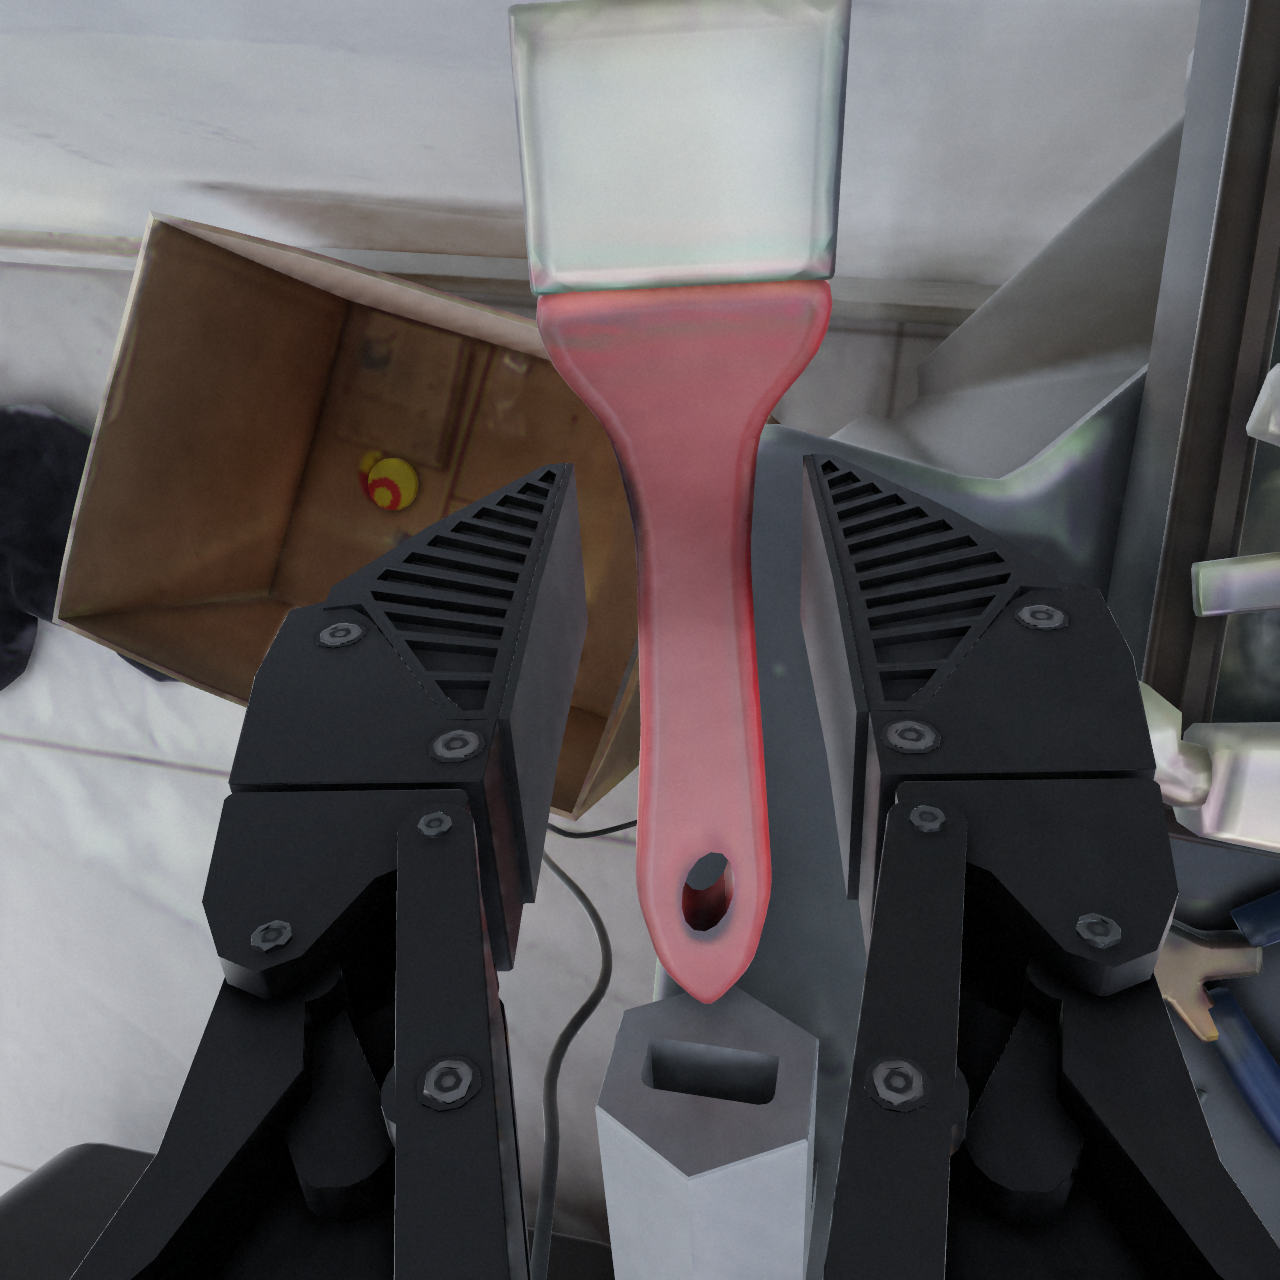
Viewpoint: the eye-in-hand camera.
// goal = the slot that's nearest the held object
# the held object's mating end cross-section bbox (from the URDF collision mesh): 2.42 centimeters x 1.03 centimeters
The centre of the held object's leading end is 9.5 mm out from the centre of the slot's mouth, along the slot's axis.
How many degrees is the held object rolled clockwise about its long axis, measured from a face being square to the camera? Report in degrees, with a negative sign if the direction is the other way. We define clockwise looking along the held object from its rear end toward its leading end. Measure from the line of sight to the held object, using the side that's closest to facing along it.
0
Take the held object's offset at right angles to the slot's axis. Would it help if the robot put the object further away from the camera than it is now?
No
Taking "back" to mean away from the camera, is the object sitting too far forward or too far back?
too far back
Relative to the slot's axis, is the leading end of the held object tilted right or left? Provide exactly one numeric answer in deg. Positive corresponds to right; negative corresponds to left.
0
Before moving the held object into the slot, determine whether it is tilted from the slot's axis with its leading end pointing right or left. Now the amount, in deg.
0°
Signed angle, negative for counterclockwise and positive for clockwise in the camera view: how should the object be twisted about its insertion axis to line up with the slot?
11°
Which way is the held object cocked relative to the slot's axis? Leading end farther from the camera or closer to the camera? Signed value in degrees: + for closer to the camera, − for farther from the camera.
0
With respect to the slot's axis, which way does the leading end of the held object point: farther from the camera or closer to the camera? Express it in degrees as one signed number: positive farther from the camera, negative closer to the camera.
0
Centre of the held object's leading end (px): (706, 988)
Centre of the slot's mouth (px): (709, 1070)
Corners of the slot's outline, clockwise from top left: (650, 1036), (780, 1055), (772, 1107), (637, 1086)
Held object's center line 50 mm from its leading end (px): (700, 785)
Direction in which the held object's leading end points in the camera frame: [0.05, 0.85, 0.52]
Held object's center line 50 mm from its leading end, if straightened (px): (700, 786)
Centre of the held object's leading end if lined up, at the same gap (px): (708, 1037)
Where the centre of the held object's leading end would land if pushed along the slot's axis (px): (707, 1021)
